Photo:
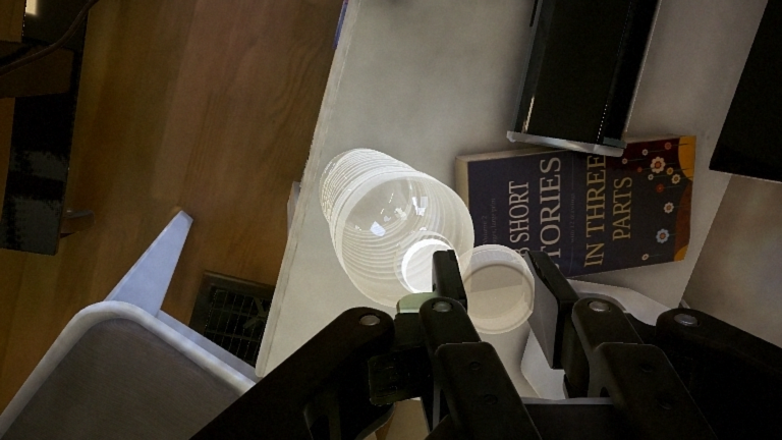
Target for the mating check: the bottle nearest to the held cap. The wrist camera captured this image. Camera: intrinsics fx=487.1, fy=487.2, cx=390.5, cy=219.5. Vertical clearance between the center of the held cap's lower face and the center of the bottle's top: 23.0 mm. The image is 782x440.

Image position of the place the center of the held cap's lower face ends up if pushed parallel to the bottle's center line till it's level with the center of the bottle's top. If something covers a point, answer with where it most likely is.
(465, 261)
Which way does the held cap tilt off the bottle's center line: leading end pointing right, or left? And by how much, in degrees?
Right, 12°
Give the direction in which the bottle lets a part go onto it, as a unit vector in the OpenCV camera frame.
[-0.20, -0.23, 0.95]
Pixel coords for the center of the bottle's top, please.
(433, 271)
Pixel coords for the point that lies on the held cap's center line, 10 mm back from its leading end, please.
(494, 296)
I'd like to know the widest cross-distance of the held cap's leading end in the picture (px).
84 px
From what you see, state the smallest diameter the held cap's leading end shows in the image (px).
74 px
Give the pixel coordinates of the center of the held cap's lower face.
(489, 282)
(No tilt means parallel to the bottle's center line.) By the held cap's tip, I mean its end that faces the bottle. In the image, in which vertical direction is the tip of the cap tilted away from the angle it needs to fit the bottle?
Up
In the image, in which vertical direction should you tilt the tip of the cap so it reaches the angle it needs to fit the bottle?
Down
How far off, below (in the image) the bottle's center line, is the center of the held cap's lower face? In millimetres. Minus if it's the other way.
-3.1
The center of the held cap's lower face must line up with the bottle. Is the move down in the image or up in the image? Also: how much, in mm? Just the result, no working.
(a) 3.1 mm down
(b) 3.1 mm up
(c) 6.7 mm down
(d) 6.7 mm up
a
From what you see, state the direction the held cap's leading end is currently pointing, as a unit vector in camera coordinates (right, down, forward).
[0.01, -0.32, 0.95]
